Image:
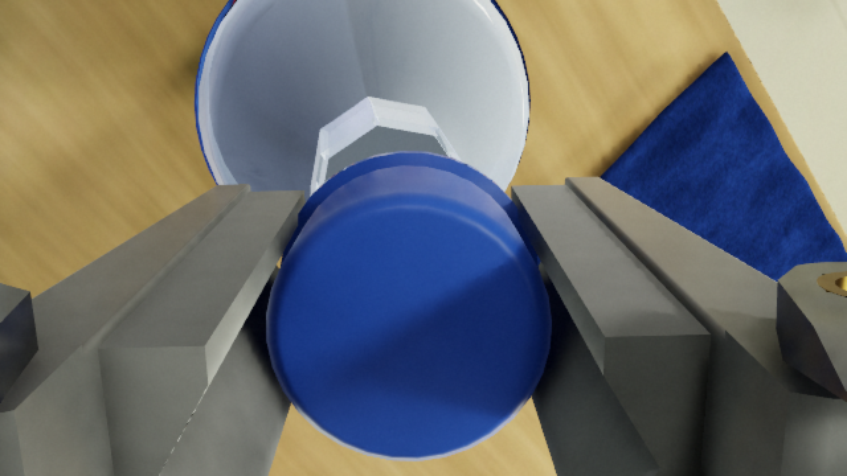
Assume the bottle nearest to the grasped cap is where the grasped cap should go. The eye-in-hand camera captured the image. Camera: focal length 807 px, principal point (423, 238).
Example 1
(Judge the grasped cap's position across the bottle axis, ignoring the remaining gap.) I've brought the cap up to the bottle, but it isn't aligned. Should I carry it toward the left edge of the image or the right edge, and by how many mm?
The right edge, 1 mm
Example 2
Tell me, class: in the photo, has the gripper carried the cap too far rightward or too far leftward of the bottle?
It has carried it too far leftward.
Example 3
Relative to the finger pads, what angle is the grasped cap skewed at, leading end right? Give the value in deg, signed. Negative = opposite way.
0
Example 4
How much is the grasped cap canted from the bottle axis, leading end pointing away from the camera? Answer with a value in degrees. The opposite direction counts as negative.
+7
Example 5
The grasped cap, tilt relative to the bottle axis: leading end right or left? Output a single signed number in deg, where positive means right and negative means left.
+5
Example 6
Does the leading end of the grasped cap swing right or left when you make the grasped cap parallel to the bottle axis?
Left
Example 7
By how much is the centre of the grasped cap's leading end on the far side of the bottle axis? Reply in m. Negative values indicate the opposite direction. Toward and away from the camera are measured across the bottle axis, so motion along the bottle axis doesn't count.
+0.002
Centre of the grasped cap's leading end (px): (409, 277)
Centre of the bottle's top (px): (392, 197)
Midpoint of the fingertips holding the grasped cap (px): (409, 263)
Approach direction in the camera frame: [-0.12, -0.33, 0.94]
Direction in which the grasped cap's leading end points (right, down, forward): [-0.01, -0.24, 0.97]
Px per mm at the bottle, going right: 6.0
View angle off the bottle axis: 17°
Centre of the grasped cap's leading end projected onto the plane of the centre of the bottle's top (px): (390, 210)
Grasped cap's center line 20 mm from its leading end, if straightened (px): (429, 344)
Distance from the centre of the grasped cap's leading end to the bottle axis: 0.002 m
